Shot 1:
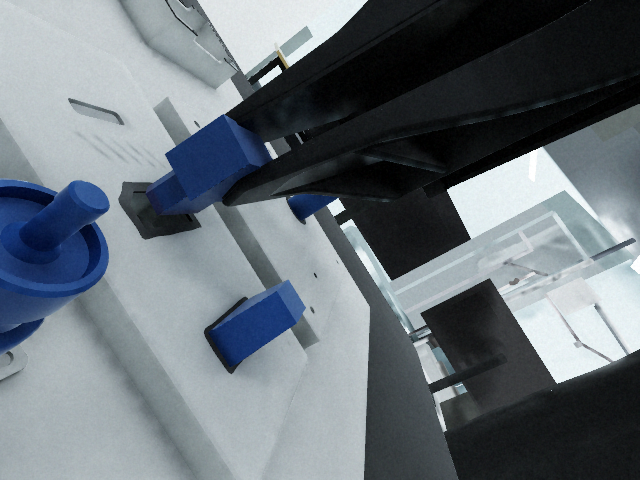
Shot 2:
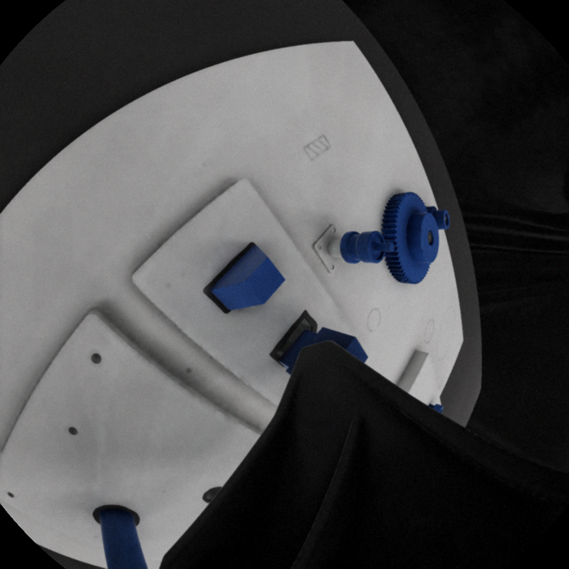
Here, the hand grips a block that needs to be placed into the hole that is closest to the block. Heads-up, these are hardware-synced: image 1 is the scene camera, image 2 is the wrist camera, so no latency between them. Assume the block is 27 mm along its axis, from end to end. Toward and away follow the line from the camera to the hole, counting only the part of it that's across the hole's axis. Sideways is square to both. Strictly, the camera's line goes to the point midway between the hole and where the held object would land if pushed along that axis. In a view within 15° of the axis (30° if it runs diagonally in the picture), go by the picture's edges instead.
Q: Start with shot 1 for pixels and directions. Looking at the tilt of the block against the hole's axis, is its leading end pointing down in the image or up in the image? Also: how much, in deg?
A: 3° up

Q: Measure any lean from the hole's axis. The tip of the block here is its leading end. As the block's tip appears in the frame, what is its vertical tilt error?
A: Tip tilted up

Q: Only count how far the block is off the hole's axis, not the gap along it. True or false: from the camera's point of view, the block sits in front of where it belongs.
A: False

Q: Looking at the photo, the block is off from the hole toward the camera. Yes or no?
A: No

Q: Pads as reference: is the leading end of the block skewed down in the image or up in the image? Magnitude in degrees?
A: 0°
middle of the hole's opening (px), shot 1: (161, 208)
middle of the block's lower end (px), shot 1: (172, 201)
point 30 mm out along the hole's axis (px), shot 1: (255, 139)
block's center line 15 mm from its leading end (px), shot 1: (217, 171)
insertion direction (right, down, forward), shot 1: [-0.84, 0.50, 0.23]
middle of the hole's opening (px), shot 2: (297, 342)
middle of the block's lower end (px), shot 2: (296, 350)
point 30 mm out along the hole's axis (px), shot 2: (354, 366)
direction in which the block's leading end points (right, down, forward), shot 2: [-0.53, -0.07, 0.85]
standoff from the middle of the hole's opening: 2 mm
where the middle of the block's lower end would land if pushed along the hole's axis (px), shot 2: (294, 348)
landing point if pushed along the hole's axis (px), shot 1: (167, 204)
